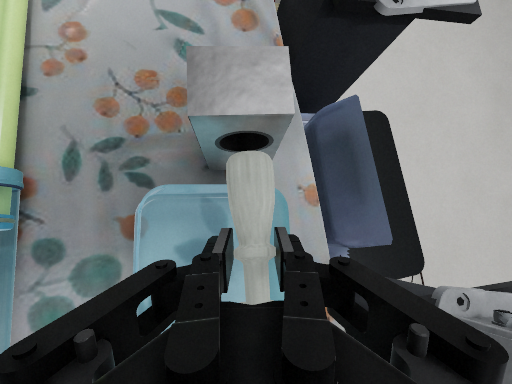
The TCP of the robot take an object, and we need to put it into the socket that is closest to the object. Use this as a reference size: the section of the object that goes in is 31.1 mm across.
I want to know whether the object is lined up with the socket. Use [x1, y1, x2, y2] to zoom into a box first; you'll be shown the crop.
[110, 130, 340, 360]
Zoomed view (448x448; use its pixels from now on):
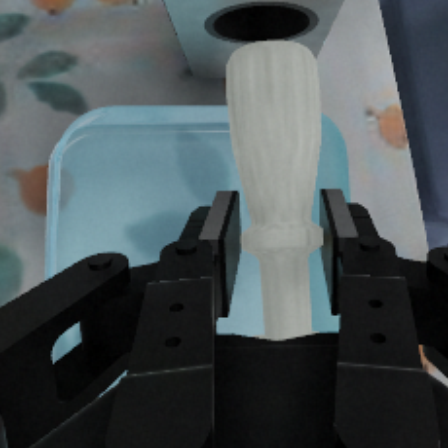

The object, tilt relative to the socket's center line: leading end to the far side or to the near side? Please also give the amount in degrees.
far side, 4°

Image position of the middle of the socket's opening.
(261, 25)

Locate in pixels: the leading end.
(270, 54)

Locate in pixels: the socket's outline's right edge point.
(309, 22)

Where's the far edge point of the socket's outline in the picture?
(263, 41)

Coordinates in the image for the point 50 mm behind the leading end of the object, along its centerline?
(280, 202)

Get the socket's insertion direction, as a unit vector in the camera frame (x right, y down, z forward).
[-0.06, -0.98, 0.17]

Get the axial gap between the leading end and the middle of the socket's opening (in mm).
10.7 mm

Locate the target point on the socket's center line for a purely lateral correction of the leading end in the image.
(263, 54)

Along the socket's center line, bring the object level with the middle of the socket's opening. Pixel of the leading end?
(269, 24)
